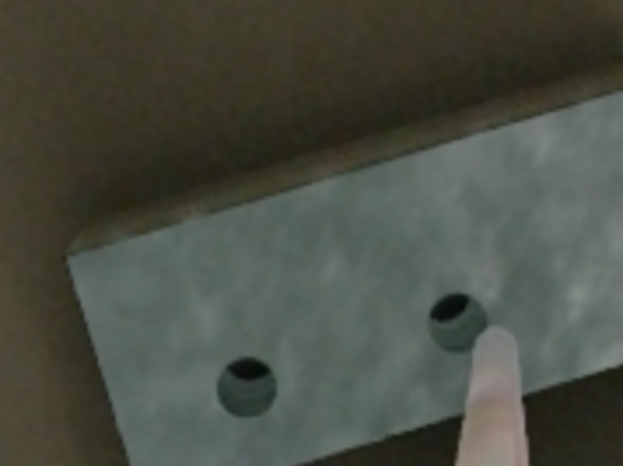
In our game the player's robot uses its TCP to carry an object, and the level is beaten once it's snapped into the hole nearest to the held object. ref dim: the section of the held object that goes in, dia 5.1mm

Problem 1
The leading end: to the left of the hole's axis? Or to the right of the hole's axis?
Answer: right

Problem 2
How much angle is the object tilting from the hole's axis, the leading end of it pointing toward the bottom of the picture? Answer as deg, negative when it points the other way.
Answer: 1

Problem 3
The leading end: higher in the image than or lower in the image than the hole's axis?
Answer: lower

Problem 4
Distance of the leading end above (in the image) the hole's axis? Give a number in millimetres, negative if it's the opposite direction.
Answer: -1.6

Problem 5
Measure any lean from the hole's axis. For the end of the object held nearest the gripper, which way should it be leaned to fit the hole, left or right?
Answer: right

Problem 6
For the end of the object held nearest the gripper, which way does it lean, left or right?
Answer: left
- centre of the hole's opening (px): (458, 323)
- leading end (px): (495, 345)
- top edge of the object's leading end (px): (495, 326)
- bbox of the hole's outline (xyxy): [428, 293, 488, 353]
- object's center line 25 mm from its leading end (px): (495, 379)
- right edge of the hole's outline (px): (488, 322)
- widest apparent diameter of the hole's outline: 60 px
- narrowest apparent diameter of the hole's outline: 58 px
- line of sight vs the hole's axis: 9°
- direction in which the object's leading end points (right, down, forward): [-0.02, -0.04, 1.00]

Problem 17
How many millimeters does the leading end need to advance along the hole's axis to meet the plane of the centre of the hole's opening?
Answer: Can't tell exactly from nearly end-on: about 0 to 14 mm. A side view would settle it.
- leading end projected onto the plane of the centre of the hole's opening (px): (490, 336)
